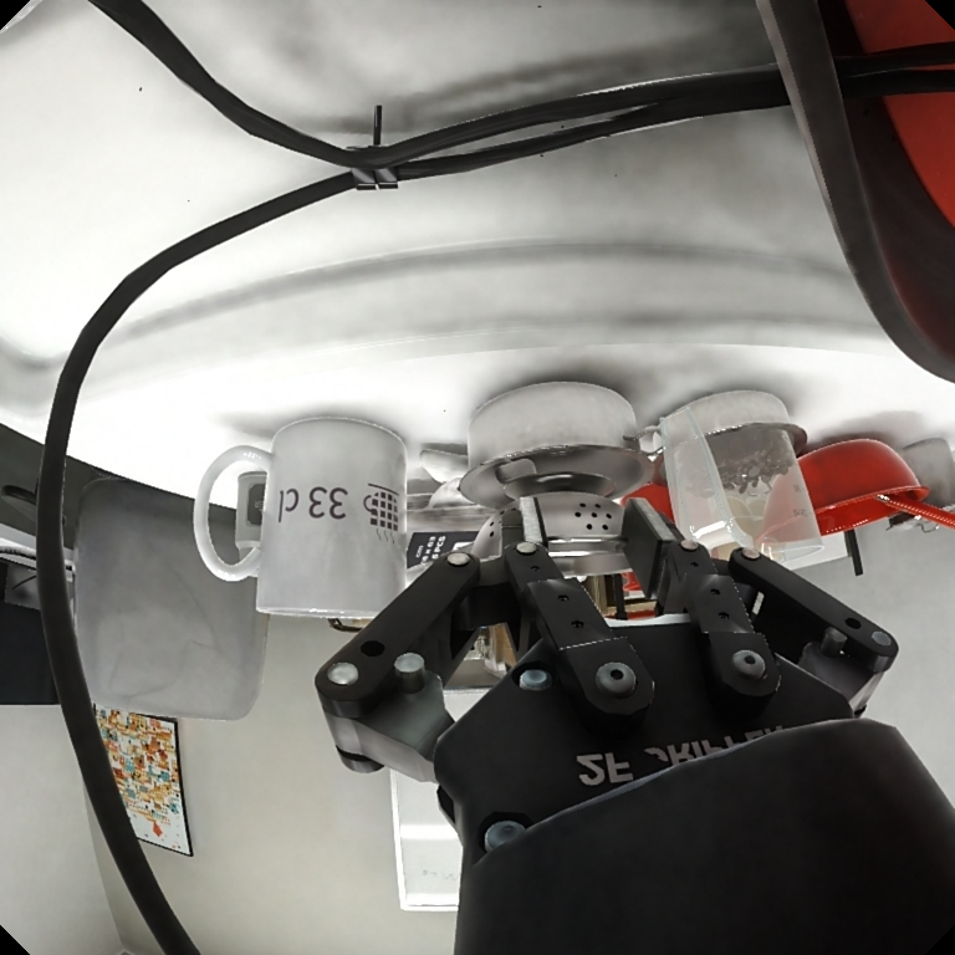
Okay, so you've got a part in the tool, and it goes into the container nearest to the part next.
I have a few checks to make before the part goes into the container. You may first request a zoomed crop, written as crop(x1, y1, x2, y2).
crop(440, 350, 730, 640)
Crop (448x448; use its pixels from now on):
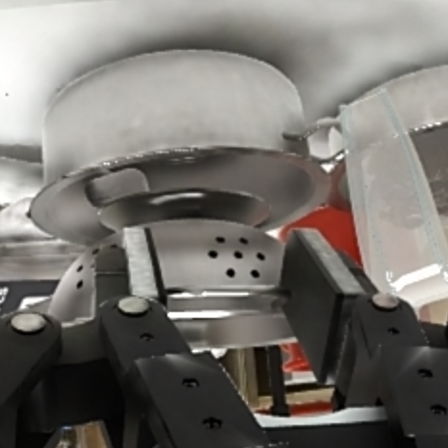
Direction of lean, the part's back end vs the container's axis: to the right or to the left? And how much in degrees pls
4° left
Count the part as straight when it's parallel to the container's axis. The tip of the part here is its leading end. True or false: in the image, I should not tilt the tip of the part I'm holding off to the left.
False
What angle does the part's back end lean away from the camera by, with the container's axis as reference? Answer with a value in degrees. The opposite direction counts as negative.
2
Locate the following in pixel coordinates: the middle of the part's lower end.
[184, 213]
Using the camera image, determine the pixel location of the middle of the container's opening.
[181, 209]
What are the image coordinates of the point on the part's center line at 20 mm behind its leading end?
[186, 273]
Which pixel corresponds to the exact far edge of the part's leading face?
[186, 234]
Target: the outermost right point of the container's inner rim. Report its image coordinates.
[316, 195]
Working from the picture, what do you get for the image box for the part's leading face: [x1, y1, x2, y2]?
[99, 187, 269, 234]
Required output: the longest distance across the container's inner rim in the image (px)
273
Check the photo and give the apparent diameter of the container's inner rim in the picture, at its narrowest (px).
87
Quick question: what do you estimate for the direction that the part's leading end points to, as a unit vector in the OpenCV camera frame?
[0.02, -0.96, 0.30]
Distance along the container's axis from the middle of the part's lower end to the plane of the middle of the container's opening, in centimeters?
0.20 cm
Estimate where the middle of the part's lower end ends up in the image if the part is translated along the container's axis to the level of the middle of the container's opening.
[184, 207]
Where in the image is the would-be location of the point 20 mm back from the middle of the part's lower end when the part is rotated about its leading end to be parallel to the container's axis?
[190, 272]
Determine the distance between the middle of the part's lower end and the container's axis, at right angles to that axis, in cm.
0.16
